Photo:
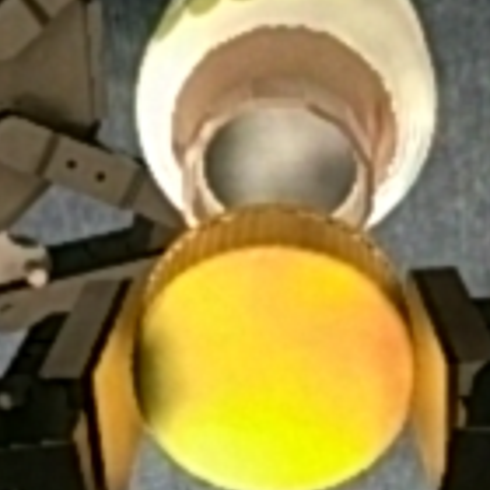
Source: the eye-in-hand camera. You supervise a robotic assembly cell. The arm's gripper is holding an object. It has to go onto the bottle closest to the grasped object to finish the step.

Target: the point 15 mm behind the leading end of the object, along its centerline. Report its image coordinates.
(273, 374)
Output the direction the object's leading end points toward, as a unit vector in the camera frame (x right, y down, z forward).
[-0.06, -0.27, 0.96]
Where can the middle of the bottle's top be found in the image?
(277, 191)
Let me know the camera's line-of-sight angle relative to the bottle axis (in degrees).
22 degrees
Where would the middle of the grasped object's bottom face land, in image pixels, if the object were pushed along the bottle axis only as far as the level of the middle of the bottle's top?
(277, 238)
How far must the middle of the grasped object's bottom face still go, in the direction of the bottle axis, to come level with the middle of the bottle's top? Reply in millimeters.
32 mm
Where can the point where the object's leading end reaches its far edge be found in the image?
(271, 440)
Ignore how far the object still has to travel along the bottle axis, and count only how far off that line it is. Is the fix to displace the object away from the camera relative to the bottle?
No
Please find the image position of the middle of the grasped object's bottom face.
(274, 326)
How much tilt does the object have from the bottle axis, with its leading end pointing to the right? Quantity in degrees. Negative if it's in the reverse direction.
0
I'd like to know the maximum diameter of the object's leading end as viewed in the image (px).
266 px
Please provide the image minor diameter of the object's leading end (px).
238 px
